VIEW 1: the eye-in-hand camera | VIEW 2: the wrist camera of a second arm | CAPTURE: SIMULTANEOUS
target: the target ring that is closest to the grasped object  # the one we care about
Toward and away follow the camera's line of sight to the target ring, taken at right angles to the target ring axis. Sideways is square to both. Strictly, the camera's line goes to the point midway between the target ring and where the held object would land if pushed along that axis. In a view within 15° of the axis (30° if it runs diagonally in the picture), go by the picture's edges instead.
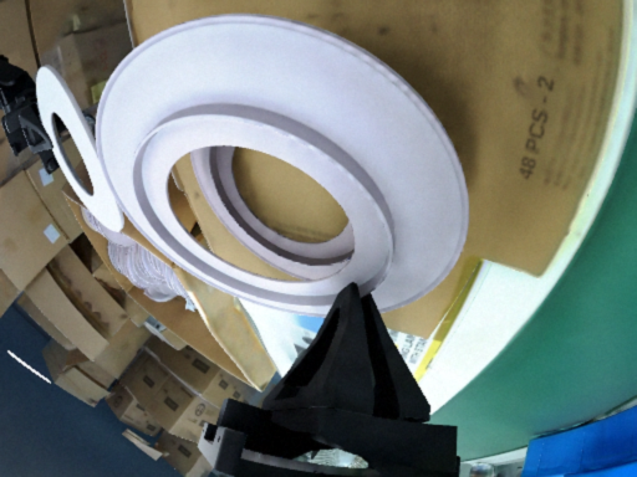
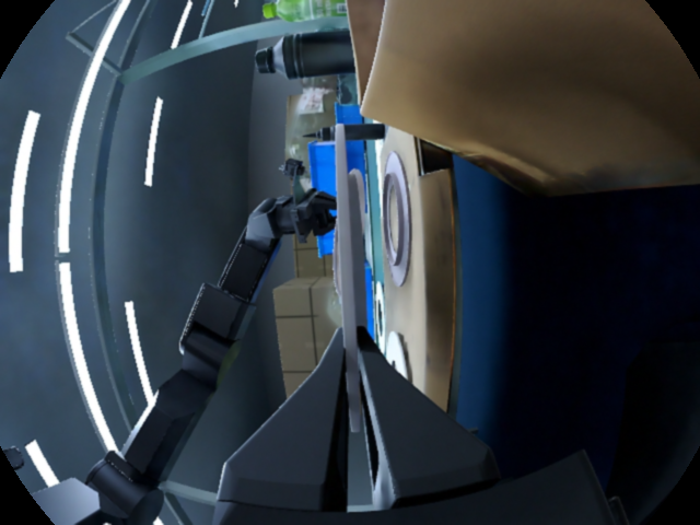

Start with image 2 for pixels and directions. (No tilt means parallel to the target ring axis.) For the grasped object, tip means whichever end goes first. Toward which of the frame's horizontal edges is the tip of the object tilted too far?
Toward the bottom edge
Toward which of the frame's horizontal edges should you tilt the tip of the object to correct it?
Toward the top edge
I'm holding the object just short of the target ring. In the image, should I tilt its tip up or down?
Up
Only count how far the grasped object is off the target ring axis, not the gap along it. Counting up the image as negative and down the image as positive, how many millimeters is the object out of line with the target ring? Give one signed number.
+20 mm
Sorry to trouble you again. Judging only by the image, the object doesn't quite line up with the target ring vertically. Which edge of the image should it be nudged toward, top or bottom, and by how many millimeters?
Top, 20 mm
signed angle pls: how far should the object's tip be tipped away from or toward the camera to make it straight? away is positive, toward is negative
+12°
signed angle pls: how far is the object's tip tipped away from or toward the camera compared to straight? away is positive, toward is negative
-12°
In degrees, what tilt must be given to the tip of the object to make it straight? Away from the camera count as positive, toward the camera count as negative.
+12°
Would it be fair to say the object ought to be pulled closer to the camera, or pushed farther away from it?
pulled
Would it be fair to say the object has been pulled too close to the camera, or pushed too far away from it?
pushed
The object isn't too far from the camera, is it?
Yes, it is.
